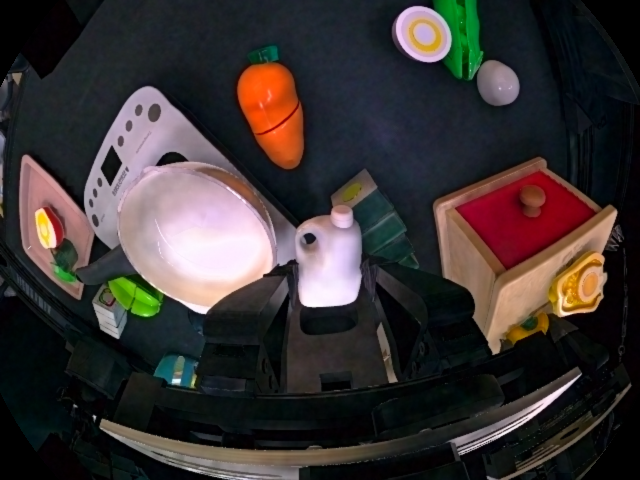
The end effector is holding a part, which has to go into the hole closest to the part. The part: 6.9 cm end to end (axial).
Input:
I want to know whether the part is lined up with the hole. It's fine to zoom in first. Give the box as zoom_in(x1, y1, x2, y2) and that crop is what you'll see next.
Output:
zoom_in(180, 160, 410, 390)
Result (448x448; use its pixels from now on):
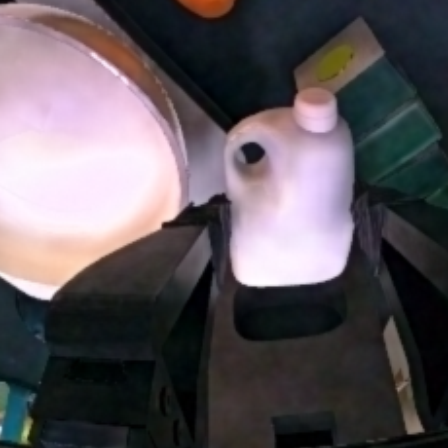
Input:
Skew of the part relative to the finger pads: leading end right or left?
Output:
left
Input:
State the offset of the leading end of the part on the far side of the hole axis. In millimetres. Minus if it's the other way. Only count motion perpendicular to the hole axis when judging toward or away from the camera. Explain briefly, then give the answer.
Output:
Leading end at [288, 257], hole at [289, 306]
Gap along the axis ≈ 23.6 mm
Pushed straight in, it lands at [290, 294]
Its miss has a component of 11.7 px away from the camera
Scale that way ≈ 1.99 px/mm
Offset = 11.7 / 1.99 = 5.9 mm
Answer: 5.9
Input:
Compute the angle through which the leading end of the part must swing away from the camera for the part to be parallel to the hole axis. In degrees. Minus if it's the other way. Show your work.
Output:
Leading end at [288, 257]
50 mm back along its center line: [292, 149]
If it were straight, that would be at [281, 149]
The difference has a component of 0.7 px towards the camera
At about 1.97 px/mm, that's 0.7 / 1.97 = 0.4 mm
Its tail end leans asin(0.4 / 50) = 0° that way
Answer: 0
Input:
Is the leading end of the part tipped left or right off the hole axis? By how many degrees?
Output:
left, 4 degrees
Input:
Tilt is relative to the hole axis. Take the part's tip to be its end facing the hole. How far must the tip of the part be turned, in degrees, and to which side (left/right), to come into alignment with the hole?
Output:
4 degrees, right
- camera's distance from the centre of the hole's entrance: 19.3 cm
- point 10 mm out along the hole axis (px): [288, 291]
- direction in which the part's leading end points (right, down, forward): [0.00, 0.79, 0.61]
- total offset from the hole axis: 5.9 mm
